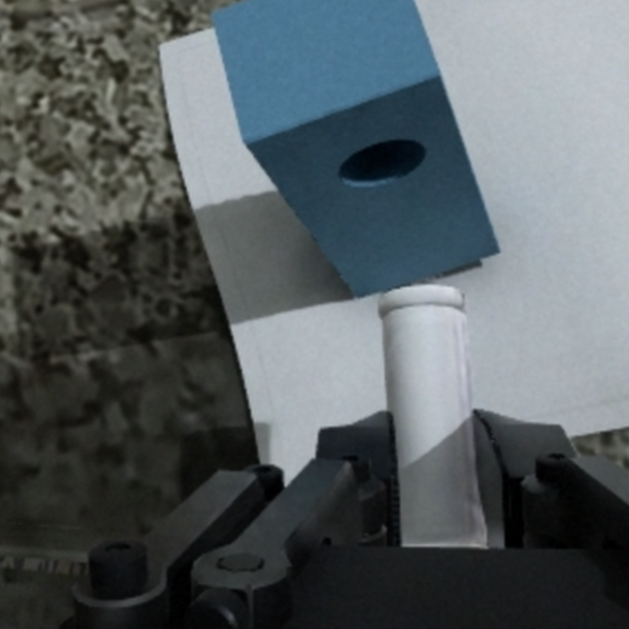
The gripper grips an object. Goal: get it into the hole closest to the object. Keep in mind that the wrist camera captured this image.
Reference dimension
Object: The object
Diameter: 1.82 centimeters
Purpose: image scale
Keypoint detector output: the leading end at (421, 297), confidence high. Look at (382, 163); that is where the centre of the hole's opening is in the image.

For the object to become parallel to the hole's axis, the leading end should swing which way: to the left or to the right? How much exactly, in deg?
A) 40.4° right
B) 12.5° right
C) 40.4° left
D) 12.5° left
D
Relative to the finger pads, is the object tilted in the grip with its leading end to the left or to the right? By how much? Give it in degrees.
1.2° left
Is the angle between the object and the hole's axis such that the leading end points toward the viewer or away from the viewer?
Toward
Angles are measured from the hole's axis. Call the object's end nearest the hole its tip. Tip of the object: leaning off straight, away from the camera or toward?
Toward
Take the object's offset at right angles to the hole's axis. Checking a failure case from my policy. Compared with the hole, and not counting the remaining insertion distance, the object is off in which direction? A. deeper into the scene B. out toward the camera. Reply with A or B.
A
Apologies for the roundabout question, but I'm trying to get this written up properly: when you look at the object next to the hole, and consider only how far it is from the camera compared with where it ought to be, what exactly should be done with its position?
Move it closer to the camera
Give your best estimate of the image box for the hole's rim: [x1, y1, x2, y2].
[338, 139, 426, 186]
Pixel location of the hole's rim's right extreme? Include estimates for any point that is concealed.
(425, 150)
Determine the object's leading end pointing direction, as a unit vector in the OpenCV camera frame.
[-0.01, -0.91, 0.42]
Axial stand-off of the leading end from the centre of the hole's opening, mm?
29 mm
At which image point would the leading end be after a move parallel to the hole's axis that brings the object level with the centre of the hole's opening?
(383, 177)
